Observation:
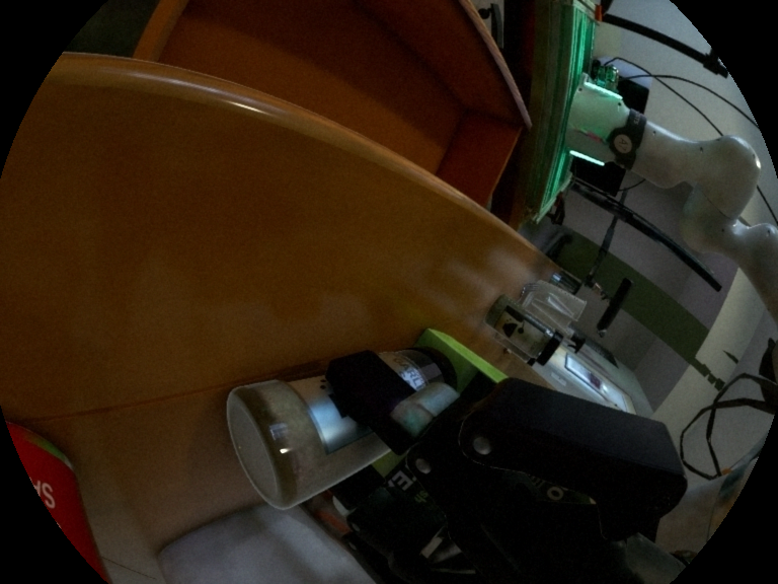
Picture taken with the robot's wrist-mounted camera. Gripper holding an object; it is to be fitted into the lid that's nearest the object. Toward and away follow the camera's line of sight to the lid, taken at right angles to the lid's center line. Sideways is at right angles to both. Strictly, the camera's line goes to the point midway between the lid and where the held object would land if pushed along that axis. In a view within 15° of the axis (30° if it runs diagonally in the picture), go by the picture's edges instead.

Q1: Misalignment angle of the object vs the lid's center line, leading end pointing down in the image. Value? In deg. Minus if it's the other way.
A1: -1
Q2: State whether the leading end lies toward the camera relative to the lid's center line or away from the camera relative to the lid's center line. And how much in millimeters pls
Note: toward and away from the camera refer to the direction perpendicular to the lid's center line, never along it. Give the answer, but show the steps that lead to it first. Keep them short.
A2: Leading end at [412, 386], lid at [414, 385]
Gap along the axis ≈ 16.6 mm
Pushed straight in, it lands at [426, 379]
Its miss has a component of 13.3 px toward the camera
Scale that way ≈ 1.48 px/mm
Offset = 13.3 / 1.48 = 9.0 mm
Final answer: toward, 9.0 mm
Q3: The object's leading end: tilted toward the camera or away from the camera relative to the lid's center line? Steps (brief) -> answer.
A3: Leading end at [412, 386]
50 mm back along its center line: [339, 419]
If it were straight, that would be at [347, 414]
The difference has a component of 9.3 px away from the camera
At about 1.7 px/mm, that's 9.3 / 1.7 = 5.5 mm
Its back end leans asin(5.5 / 50) = 6° that way, so its leading end points toward the camera
Final answer: toward
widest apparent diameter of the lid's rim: 71 px
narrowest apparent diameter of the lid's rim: 61 px
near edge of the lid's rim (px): [444, 370]
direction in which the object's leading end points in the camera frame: [0.63, -0.02, 0.77]
